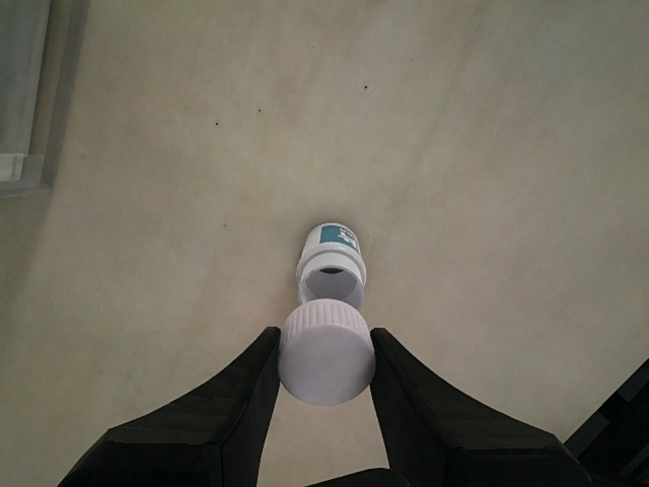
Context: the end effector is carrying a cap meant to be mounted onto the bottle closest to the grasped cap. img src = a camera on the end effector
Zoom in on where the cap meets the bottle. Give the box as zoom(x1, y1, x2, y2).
zoom(230, 190, 440, 400)
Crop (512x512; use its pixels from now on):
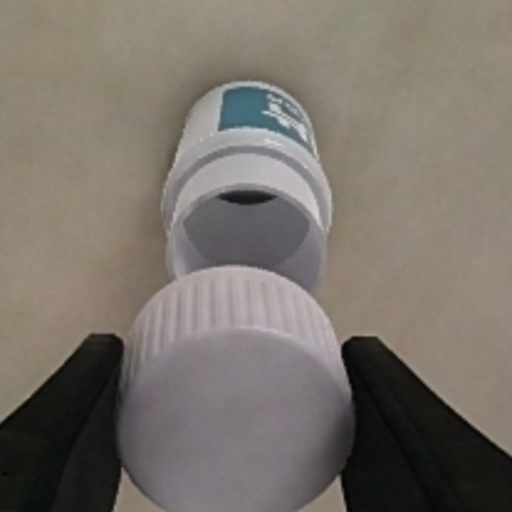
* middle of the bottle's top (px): (246, 258)
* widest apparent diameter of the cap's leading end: 212 px
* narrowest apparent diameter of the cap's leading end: 183 px
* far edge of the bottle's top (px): (244, 329)
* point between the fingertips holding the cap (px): (231, 384)
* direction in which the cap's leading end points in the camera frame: [-0.04, -0.28, 0.96]
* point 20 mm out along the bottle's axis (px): (245, 316)
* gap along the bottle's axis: 19.6 mm
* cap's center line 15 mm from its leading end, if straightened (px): (228, 421)
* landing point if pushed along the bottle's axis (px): (233, 298)

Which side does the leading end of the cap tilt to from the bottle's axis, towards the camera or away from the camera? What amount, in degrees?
away, 1°

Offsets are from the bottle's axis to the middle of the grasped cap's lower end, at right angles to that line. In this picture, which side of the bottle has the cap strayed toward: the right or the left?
It has strayed toward the left.

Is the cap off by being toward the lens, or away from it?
Away from the lens, 8.8 mm.

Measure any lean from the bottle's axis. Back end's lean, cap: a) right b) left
a
